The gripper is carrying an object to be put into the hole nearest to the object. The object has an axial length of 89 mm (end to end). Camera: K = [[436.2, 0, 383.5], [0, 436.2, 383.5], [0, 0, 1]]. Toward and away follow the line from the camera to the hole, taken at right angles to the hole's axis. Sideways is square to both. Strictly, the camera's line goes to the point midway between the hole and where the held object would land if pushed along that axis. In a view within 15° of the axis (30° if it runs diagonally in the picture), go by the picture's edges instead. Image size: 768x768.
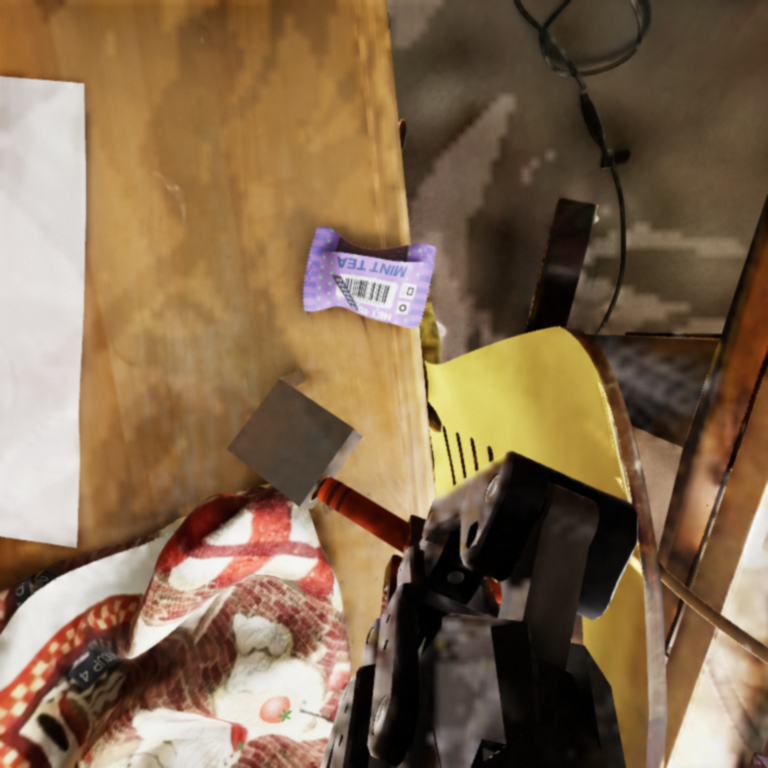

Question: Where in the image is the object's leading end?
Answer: (323, 487)
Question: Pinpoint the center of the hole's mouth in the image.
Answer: (319, 488)
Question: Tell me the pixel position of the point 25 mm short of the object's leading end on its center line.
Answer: (369, 515)
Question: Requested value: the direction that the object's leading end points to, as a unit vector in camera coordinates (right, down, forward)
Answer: [-0.85, -0.41, 0.34]
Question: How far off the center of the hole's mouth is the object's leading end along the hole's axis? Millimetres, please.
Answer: 2.9 mm
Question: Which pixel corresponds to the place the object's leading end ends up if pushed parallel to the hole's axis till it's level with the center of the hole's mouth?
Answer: (318, 483)
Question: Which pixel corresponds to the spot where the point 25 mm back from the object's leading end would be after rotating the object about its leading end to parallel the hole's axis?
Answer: (366, 520)
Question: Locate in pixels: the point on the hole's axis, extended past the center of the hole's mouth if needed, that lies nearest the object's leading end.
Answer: (324, 492)
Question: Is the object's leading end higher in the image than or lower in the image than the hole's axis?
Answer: higher
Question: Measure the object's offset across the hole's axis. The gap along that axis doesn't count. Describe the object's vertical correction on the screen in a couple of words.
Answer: Move it down
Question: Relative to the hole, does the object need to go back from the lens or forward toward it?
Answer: Back from the lens, 5.3 mm.
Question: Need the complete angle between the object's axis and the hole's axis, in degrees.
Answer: 5
